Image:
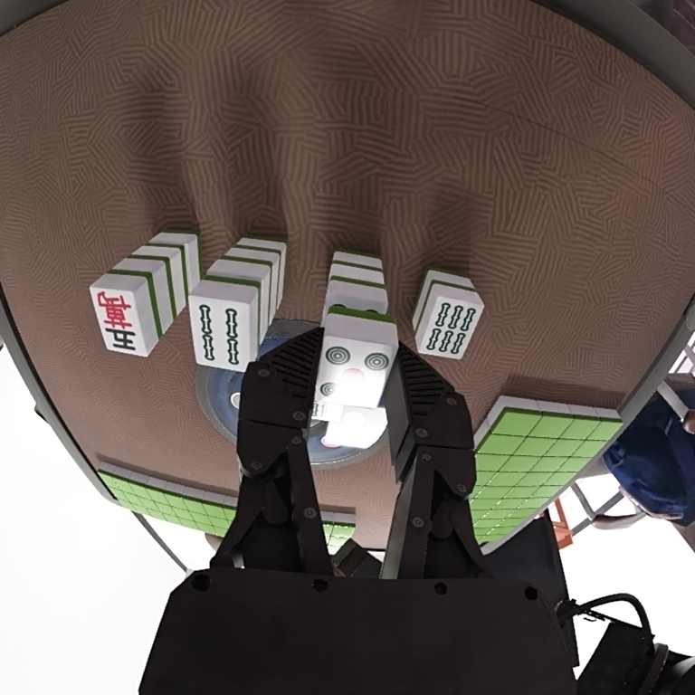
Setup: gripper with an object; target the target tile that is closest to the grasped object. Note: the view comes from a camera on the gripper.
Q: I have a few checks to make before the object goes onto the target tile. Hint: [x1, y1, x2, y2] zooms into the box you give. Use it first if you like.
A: [260, 220, 440, 400]
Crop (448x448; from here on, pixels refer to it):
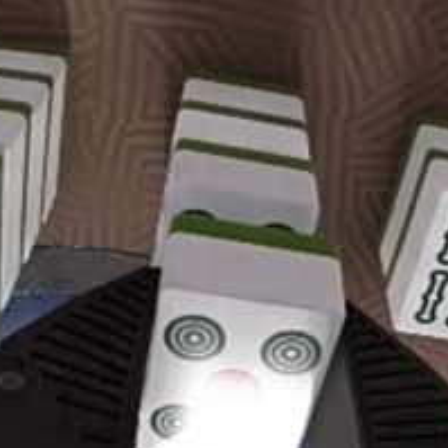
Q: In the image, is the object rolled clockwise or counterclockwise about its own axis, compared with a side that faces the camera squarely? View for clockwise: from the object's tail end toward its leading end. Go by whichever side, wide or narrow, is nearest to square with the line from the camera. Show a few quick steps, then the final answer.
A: Across its leading end, its midline runs from (158,299) to (313,324)
Square to the camera, that would run from (158,307) to (315,316)
So it's rolled about 8° clockwise
So: Clockwise
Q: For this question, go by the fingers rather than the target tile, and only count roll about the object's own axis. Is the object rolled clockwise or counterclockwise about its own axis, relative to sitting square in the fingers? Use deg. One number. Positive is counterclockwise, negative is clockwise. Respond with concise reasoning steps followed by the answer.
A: Across its leading end, its midline runs from (158,299) to (313,324)
Square in the fingers, that would run from (159,298) to (313,324)
So it's rolled about 1° counterclockwise
So: 1
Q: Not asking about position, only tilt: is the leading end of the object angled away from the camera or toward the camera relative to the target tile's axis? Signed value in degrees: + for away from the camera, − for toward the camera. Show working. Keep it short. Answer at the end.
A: If it were straight, the object would be seen about 37° from end-on
It's seen about 40° from end-on
Its tail end leans 40 - 37 = 3° away from the camera, so its leading end points toward the camera
So: -3
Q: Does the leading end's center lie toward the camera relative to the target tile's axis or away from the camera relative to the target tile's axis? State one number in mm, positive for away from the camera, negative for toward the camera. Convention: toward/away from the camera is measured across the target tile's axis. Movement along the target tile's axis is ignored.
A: -2.9
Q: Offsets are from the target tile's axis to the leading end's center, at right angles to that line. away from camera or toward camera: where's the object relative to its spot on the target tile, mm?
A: toward camera, 2.9 mm
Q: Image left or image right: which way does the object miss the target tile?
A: Image right
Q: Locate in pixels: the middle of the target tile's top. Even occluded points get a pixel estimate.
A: (226,281)
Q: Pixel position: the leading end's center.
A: (237,311)
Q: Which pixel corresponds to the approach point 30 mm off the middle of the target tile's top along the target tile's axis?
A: (221,360)
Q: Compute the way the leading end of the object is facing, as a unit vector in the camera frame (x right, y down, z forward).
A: [0.05, -0.65, 0.76]
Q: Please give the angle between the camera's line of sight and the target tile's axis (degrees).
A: 35 degrees
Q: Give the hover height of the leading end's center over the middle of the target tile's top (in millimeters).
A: 16.0 mm
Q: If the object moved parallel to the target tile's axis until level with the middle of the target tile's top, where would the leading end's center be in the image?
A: (238,272)
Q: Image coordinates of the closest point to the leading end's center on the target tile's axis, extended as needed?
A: (223,321)
